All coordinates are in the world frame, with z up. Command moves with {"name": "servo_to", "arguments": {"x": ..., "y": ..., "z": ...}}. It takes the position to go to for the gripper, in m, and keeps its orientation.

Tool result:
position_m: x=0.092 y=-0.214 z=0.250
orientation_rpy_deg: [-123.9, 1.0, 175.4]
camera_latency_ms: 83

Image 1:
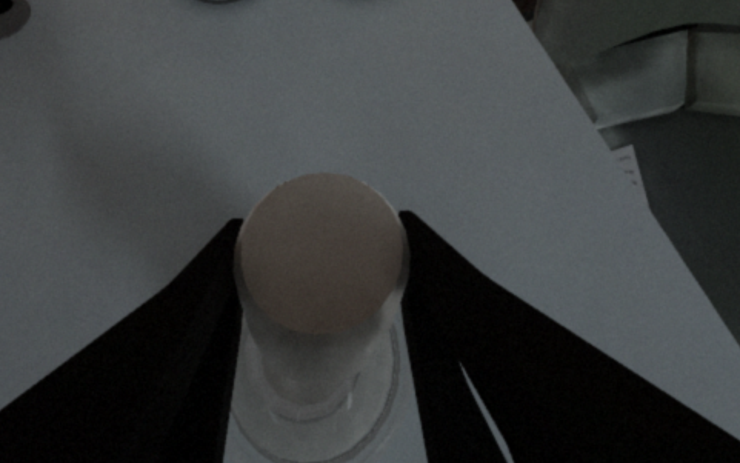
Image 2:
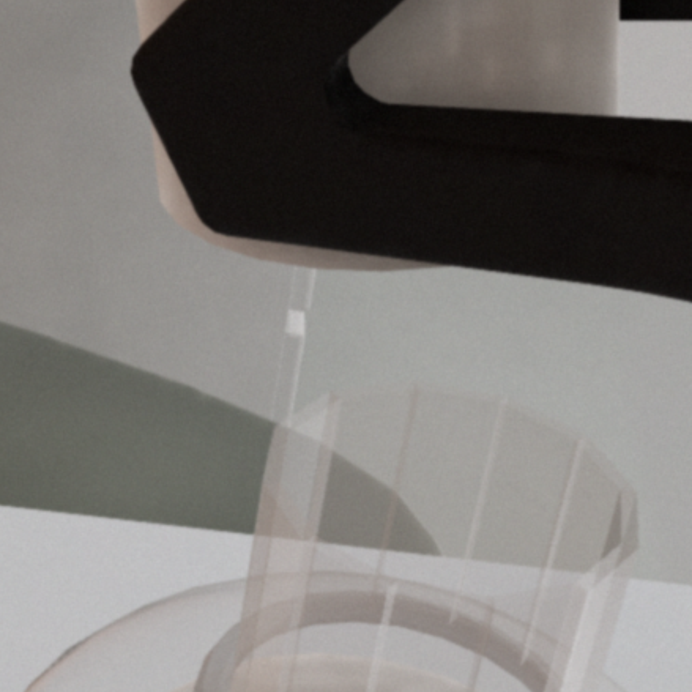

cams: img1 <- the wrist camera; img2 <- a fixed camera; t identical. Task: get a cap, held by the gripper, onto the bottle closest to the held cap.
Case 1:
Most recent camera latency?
83 ms
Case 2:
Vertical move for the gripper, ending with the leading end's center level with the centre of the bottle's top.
{"name": "servo_to", "arguments": {"x": 0.092, "y": -0.214, "z": 0.226}}
